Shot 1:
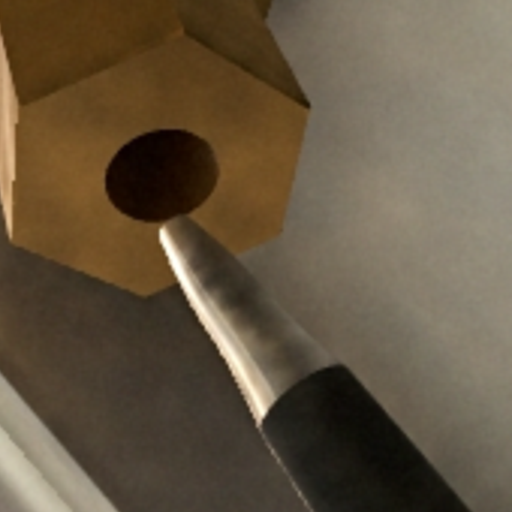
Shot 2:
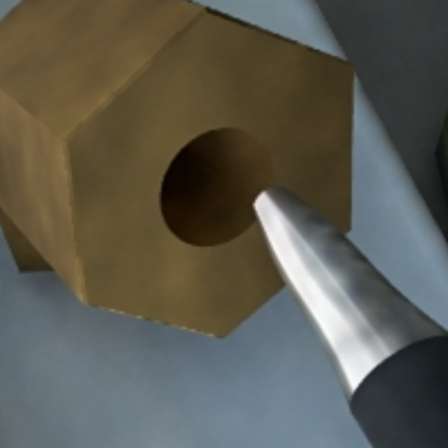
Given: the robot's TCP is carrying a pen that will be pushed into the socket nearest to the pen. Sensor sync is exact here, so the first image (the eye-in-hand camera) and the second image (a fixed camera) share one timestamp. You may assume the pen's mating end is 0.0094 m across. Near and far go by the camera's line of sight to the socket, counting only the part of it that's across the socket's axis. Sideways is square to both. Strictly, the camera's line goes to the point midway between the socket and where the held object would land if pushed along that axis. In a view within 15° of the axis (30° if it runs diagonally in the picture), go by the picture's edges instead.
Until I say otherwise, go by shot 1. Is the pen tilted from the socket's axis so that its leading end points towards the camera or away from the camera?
towards
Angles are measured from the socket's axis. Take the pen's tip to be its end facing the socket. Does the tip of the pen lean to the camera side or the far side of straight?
It leans to the camera side, by 16°.
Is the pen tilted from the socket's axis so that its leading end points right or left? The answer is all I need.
left
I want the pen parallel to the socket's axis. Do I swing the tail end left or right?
left
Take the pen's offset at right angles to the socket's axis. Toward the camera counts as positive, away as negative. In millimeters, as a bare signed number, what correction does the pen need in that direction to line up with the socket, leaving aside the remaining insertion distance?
-2.0
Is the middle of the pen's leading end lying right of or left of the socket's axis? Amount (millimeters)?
left, 0.7 mm
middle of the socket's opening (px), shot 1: (162, 177)
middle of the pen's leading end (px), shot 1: (173, 225)
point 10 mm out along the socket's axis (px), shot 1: (184, 235)
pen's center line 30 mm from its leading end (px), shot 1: (344, 453)
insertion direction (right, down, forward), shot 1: [-0.35, -0.67, 0.66]
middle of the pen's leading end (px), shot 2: (269, 199)
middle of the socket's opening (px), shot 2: (216, 188)
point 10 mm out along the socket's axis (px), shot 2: (262, 220)
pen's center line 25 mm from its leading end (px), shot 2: (415, 392)
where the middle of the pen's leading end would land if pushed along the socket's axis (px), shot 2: (221, 168)
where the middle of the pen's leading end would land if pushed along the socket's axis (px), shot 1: (151, 165)
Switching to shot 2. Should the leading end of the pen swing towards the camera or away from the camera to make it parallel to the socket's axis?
away
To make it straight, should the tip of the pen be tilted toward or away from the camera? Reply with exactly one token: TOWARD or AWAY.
AWAY
